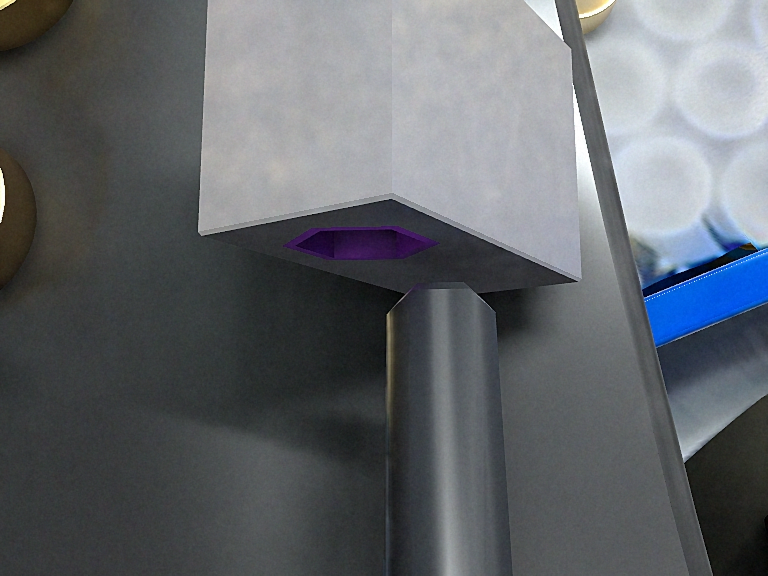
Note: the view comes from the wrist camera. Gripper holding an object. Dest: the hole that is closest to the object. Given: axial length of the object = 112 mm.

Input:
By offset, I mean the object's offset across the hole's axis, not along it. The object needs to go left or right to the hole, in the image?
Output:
Left
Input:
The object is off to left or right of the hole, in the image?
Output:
Right
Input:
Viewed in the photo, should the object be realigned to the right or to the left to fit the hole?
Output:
Left
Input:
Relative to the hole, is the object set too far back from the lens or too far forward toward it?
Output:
Too far back from the lens, 6.8 mm.
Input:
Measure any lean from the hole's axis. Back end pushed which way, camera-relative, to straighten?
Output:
Away from the camera.
